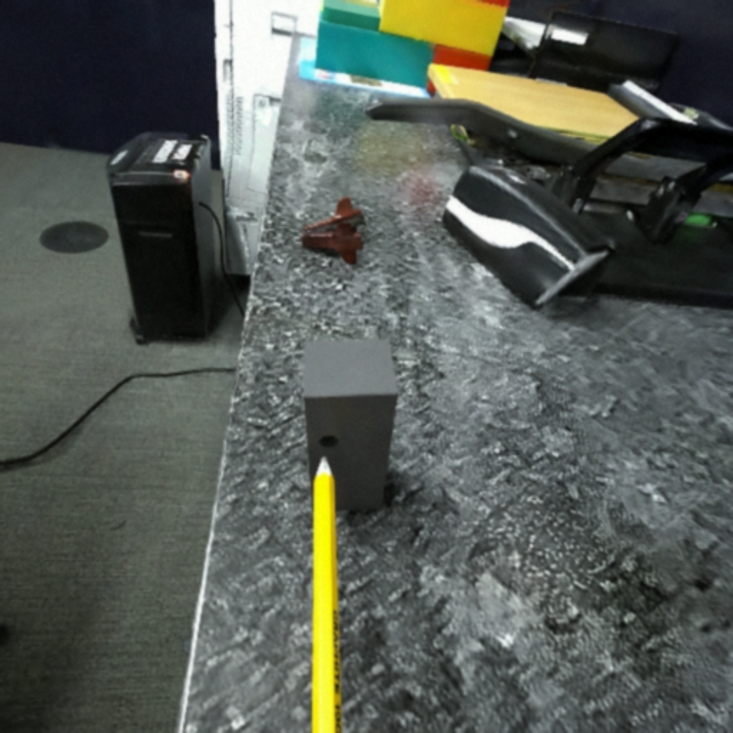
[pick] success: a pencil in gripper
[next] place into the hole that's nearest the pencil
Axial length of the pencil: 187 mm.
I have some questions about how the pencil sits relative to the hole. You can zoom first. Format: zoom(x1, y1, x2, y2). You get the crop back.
zoom(270, 390, 420, 540)
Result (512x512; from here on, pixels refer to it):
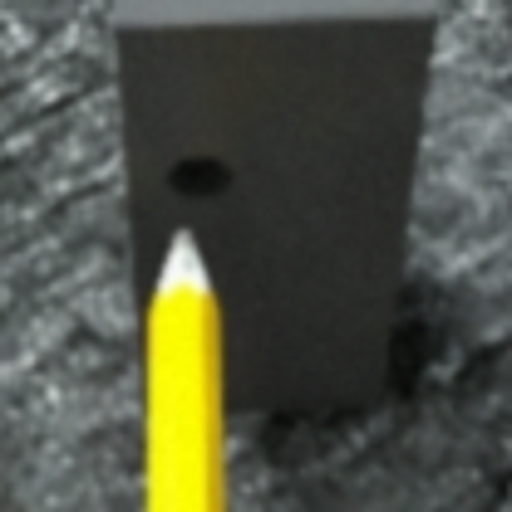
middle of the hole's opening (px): [200, 177]
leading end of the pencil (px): [183, 232]
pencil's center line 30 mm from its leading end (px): [186, 457]
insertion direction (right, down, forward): [-0.08, -0.71, 0.70]
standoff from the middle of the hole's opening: 4.8 mm
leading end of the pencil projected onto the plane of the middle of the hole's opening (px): [183, 199]

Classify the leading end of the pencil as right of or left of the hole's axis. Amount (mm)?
left, 2.2 mm

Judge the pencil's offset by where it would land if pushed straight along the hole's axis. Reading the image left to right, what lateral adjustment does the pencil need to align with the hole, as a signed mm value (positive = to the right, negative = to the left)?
+2.2 mm

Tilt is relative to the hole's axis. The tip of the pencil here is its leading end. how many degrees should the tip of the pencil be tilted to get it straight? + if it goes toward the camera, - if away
+5°

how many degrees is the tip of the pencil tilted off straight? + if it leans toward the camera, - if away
-5°

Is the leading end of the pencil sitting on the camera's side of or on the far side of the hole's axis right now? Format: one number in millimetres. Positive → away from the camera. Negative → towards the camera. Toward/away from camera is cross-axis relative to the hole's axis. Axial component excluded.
4.2

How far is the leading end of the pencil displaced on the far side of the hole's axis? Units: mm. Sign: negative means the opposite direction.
4.2
